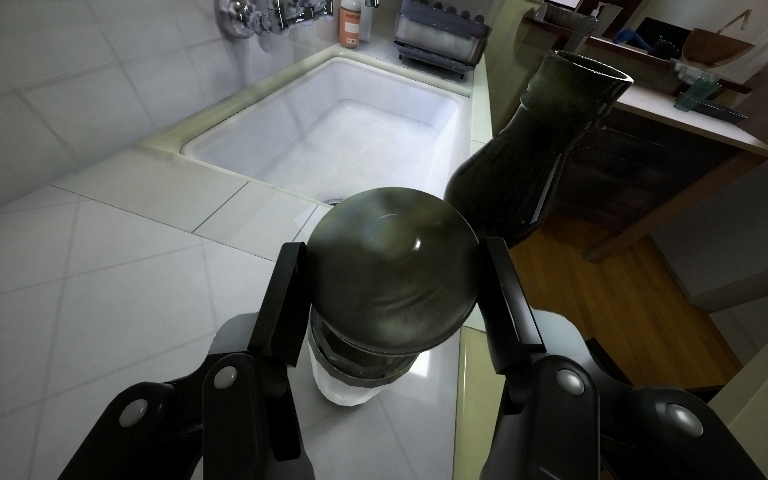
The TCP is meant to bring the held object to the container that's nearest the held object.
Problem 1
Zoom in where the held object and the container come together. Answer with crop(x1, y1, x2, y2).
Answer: crop(240, 160, 540, 460)
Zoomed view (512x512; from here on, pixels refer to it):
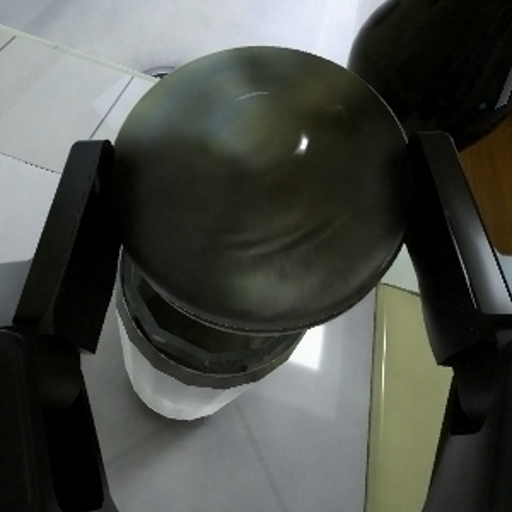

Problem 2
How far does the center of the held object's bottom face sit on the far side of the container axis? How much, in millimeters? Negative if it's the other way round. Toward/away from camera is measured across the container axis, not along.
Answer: +3.3

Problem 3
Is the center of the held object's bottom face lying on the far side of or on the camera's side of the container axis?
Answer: far side

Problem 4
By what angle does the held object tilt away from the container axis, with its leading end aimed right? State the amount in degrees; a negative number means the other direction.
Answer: +11

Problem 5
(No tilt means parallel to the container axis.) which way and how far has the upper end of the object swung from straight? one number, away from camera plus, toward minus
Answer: -11°

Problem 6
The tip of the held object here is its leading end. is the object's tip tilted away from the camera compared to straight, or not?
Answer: yes
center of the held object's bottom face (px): (259, 181)
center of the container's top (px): (227, 249)
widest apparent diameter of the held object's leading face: 283 px
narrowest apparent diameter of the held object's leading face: 259 px
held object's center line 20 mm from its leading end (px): (258, 137)
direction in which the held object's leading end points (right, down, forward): [0.05, 0.54, 0.84]
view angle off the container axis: 25 degrees
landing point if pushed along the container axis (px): (235, 241)
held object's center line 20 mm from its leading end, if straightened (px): (281, 130)
